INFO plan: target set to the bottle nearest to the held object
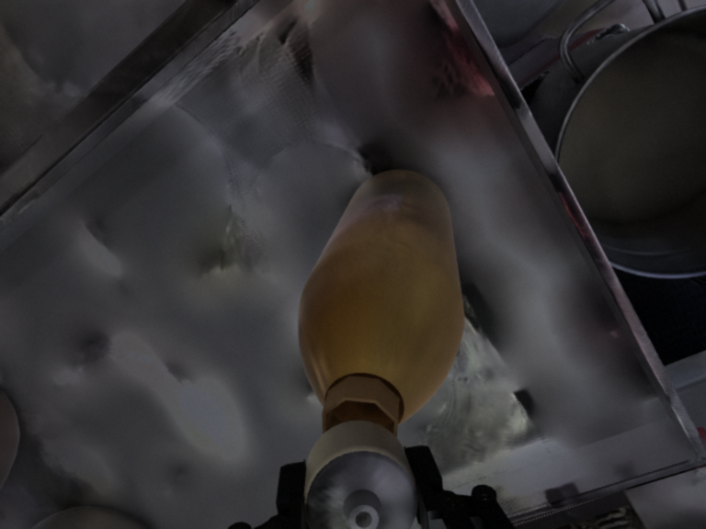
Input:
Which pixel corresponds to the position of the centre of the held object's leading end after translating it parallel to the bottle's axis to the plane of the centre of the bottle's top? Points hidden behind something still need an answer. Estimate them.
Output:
[361, 440]
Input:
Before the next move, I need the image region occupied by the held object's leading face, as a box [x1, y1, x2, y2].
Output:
[306, 419, 407, 518]
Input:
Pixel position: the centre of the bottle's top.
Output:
[359, 429]
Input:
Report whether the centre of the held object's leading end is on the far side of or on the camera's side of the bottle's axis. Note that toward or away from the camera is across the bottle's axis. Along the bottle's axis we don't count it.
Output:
far side
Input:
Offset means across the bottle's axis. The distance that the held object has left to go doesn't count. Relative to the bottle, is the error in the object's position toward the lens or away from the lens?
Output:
Away from the lens
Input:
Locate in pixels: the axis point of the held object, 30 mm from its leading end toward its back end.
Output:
[362, 517]
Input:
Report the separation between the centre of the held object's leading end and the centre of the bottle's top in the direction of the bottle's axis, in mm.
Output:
14 mm
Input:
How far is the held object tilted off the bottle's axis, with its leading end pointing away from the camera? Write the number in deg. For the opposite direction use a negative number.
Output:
22.5
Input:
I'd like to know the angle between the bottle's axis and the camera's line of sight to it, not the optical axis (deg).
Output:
43.5°
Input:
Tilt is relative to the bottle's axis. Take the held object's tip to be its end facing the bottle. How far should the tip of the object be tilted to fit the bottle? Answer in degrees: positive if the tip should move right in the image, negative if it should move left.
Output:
+7.4°
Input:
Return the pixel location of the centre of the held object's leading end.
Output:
[357, 468]
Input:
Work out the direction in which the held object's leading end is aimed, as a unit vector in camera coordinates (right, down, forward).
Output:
[-0.05, -0.03, 1.00]
